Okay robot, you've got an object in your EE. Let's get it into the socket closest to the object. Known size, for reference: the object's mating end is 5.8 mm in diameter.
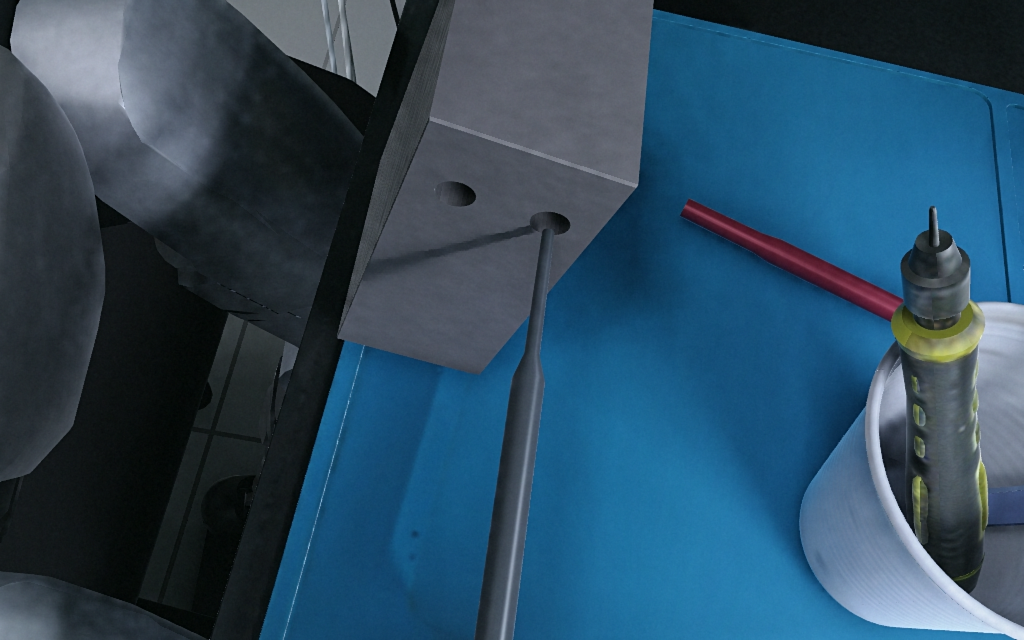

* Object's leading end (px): (548, 232)
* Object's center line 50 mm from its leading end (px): (516, 470)
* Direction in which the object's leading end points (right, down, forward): [0.13, -0.83, 0.54]
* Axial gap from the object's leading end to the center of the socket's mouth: 1.9 mm
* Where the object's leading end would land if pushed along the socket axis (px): (549, 224)
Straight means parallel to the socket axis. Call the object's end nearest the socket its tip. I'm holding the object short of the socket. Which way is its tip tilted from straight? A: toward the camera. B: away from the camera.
B
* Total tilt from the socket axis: 5°
